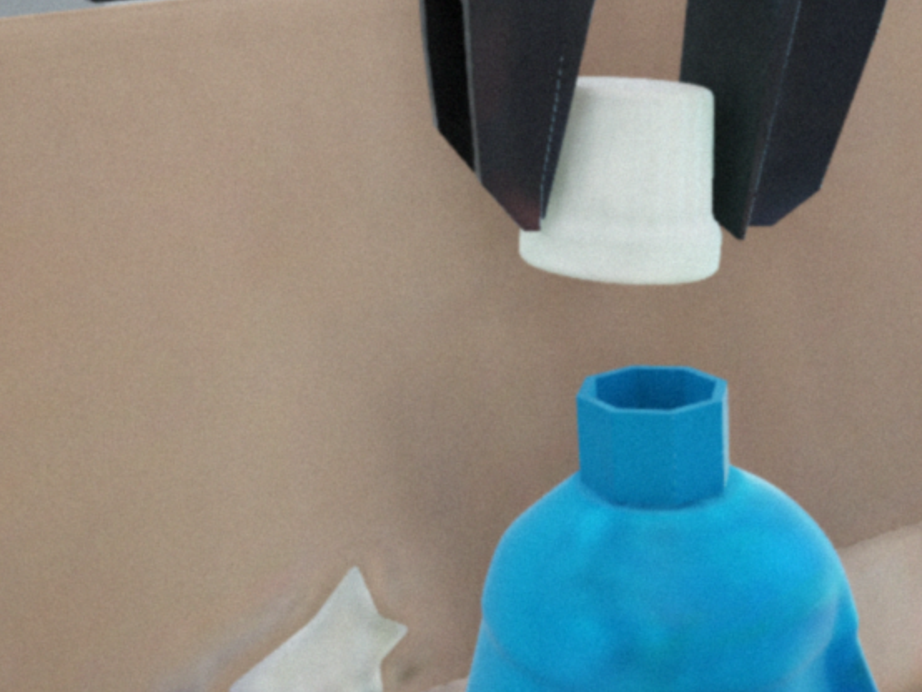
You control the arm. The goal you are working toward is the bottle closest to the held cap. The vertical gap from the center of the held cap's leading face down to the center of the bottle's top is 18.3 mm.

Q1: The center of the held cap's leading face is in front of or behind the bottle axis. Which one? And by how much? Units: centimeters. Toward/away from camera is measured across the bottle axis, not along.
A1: In front, 0.24 cm

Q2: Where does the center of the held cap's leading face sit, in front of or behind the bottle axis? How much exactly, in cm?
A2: In front, 0.24 cm

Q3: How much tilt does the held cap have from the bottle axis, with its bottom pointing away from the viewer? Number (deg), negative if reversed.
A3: -2.7

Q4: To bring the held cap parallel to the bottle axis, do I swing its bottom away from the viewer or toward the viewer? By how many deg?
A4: Away, 2.7 degrees

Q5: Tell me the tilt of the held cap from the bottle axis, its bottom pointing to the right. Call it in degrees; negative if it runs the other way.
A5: -6.7

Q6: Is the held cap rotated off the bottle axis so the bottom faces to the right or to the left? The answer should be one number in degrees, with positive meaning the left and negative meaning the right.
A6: 6.7
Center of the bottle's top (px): x=651, y=388
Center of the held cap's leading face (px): x=617, y=264
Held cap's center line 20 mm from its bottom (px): x=629, y=113
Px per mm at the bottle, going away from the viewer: 2.5
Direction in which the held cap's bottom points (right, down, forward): [-0.04, 0.98, 0.21]
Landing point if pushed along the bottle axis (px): x=622, y=395
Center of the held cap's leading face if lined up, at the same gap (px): x=647, y=258
